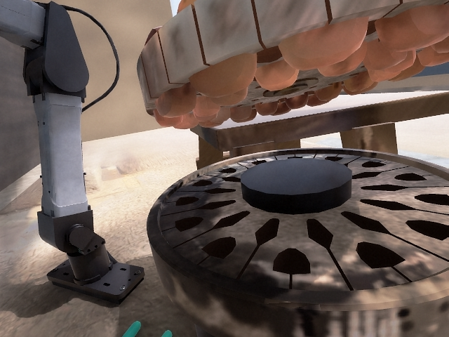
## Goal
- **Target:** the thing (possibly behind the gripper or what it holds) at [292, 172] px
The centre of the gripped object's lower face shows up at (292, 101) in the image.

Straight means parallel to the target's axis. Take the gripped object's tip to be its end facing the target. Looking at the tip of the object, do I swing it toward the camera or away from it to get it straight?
Away
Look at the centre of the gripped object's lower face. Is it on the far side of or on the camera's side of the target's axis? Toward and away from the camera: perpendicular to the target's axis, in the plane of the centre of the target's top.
camera's side
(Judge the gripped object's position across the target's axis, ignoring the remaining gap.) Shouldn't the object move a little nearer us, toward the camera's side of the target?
No
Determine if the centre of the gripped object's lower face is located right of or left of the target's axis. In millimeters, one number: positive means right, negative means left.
+2
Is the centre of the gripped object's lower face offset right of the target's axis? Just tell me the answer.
yes
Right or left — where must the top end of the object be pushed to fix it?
It must be pushed to the right.
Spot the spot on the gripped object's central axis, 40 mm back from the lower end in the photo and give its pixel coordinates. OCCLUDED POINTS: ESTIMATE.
(276, 15)
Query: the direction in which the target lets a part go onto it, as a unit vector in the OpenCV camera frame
[0.13, 0.95, 0.29]
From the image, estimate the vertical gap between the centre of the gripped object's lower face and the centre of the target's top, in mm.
39 mm
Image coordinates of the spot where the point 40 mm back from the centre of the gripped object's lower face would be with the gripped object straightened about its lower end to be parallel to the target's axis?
(287, 5)
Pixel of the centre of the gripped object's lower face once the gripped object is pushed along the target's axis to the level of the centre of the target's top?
(296, 179)
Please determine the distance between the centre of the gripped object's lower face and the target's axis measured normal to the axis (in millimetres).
11 mm
